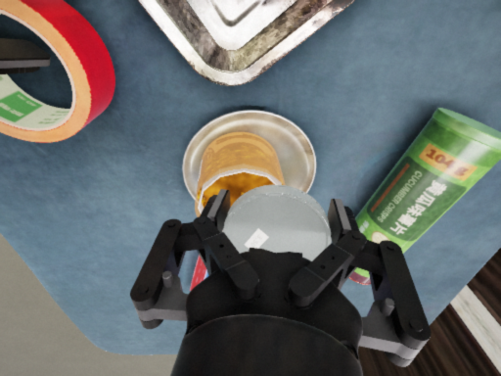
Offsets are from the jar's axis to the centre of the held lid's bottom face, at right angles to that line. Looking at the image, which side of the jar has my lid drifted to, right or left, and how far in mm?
Right, 26 mm
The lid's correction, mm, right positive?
-26 mm
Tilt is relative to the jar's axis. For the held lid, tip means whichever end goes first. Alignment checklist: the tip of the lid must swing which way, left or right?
left
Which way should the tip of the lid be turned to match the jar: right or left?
Left
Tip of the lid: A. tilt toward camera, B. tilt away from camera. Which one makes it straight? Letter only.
A
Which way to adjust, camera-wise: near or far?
Near.
